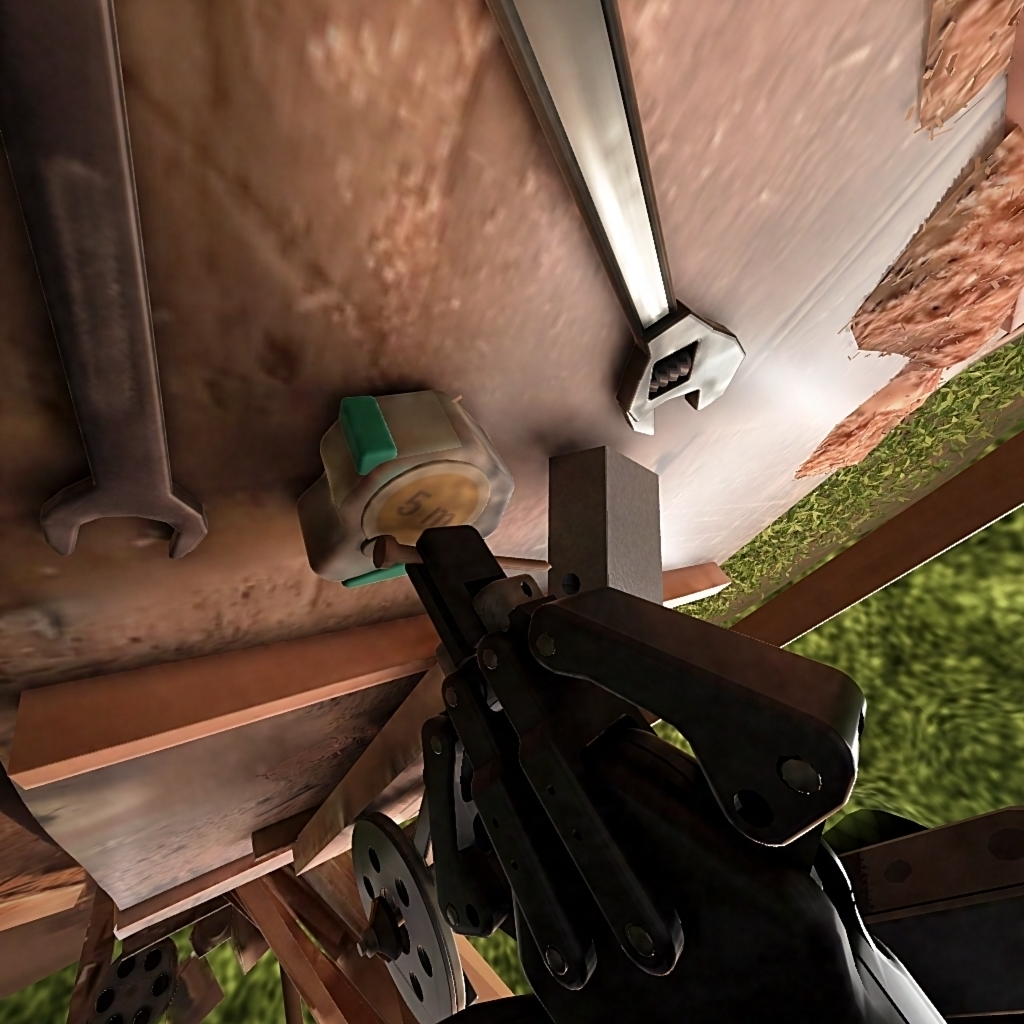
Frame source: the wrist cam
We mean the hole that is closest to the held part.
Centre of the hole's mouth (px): (570, 584)
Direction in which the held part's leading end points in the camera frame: [0.77, 0.14, 0.62]
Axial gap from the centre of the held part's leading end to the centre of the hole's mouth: 0.019 m
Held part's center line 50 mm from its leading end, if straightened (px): (458, 557)
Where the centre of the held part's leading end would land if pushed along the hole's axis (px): (577, 569)
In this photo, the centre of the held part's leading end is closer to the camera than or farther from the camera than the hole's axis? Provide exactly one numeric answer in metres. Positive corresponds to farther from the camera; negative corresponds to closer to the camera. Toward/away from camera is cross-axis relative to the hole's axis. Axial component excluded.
-0.003
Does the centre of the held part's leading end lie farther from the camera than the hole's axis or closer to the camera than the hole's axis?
Closer
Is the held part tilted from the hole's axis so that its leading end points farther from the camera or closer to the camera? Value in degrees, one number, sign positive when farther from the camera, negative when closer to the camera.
-10.9
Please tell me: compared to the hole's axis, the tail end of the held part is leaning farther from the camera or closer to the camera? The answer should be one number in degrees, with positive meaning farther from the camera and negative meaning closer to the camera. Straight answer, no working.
10.9
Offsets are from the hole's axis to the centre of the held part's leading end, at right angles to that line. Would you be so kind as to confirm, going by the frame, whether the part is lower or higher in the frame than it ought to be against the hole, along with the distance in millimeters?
Higher, 6 mm
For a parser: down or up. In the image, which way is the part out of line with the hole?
up
